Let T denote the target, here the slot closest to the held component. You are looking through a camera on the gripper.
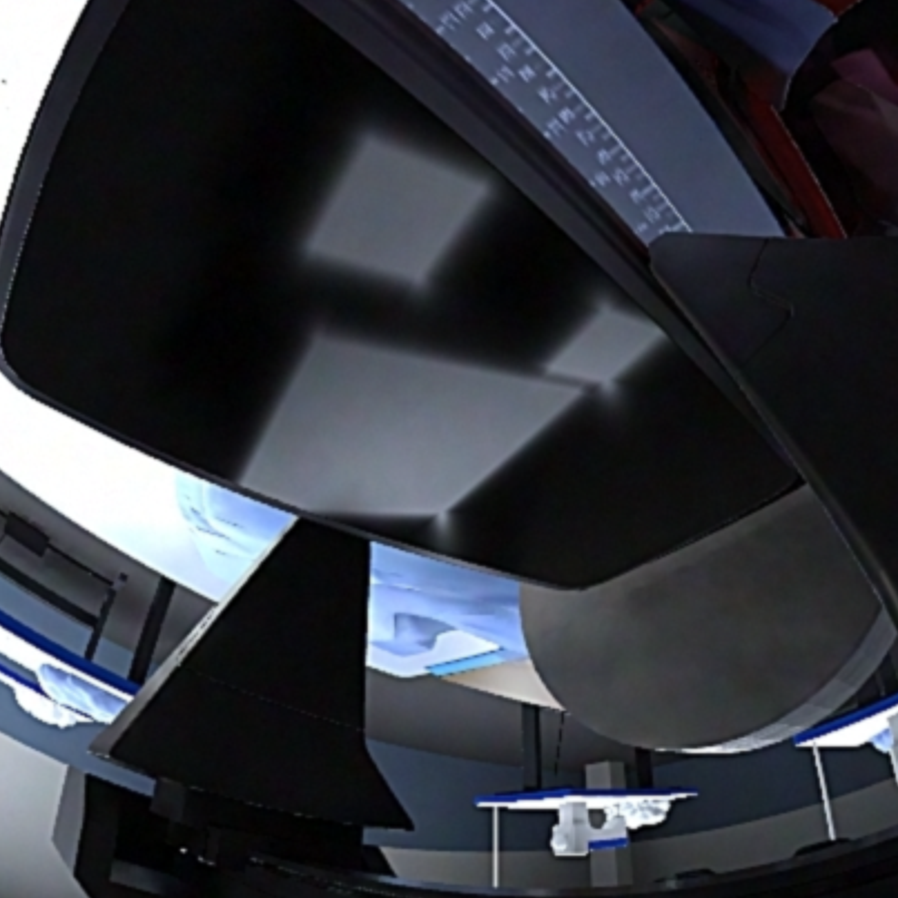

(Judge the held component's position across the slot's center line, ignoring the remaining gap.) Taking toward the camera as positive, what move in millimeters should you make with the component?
-5 mm

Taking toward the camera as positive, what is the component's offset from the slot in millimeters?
5 mm

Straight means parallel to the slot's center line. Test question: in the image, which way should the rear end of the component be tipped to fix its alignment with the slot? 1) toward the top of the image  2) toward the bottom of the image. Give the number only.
1

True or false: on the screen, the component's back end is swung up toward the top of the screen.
False

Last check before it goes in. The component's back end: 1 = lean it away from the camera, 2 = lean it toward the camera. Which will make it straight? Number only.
1

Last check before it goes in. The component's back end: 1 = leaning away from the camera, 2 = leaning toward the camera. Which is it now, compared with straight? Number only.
2

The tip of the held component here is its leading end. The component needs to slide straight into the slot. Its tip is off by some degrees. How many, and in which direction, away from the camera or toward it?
10 degrees, away from the camera.

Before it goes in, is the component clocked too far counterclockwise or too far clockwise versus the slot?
counterclockwise

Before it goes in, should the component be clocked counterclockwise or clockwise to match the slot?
clockwise

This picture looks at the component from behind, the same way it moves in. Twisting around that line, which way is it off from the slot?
Counterclockwise.
